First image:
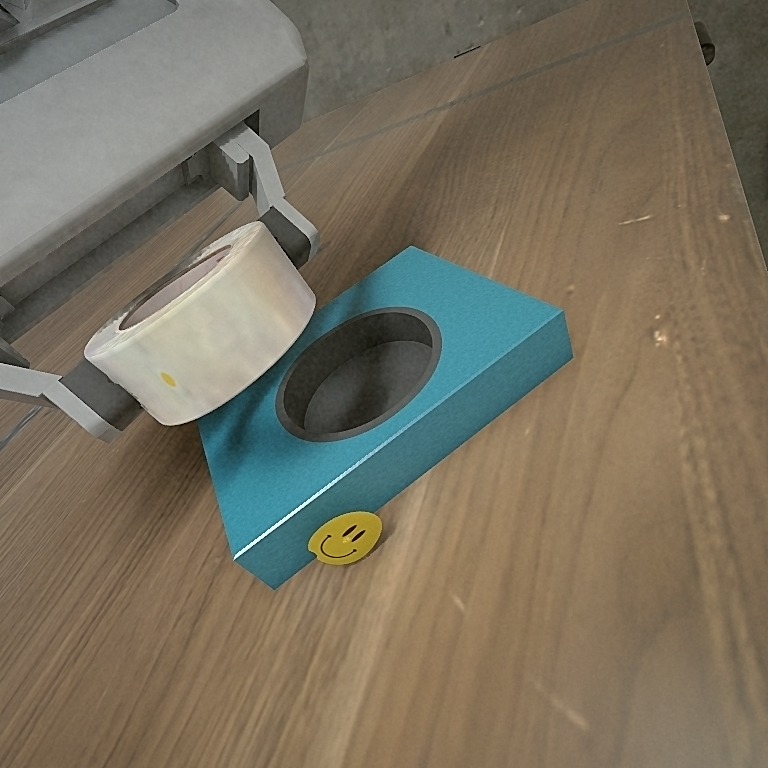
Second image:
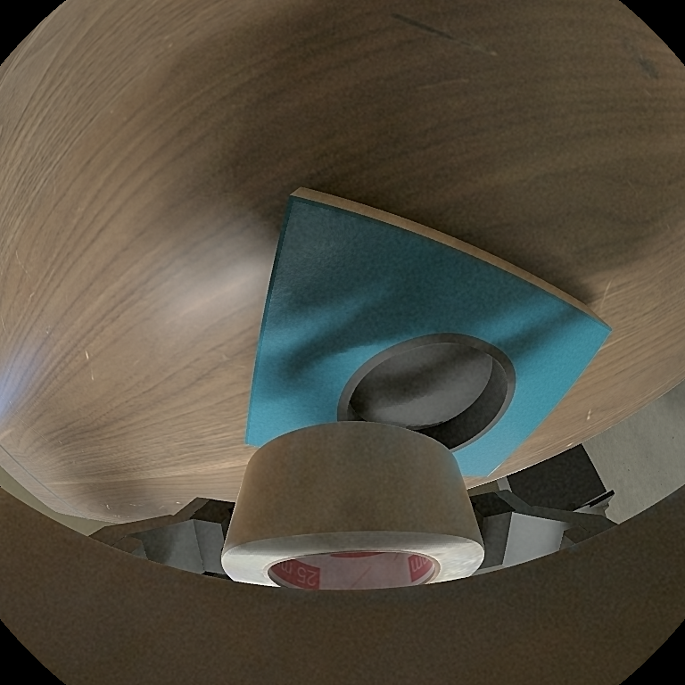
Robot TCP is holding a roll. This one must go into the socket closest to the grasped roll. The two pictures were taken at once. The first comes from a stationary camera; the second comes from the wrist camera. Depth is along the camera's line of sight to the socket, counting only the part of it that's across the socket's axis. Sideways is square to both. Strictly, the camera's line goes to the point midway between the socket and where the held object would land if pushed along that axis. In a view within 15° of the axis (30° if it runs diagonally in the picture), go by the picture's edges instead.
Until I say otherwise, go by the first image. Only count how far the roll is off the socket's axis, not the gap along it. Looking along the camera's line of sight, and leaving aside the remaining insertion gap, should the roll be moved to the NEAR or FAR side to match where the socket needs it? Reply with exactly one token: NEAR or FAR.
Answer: FAR
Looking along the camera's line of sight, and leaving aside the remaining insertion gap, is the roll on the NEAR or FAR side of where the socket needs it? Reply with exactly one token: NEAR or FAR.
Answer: NEAR
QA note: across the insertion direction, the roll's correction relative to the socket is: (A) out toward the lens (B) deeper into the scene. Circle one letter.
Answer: B
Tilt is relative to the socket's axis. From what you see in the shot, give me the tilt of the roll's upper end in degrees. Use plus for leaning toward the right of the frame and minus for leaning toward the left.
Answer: -3°
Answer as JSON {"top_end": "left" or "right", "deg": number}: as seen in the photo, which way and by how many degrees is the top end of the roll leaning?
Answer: {"top_end": "left", "deg": 3}
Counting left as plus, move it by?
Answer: -33 mm
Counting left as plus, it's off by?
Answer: 33 mm
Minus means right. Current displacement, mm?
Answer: 33 mm
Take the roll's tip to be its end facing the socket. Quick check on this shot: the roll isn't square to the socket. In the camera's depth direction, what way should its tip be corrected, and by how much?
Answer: Away from the camera, 7°
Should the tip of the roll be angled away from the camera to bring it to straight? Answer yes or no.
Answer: yes
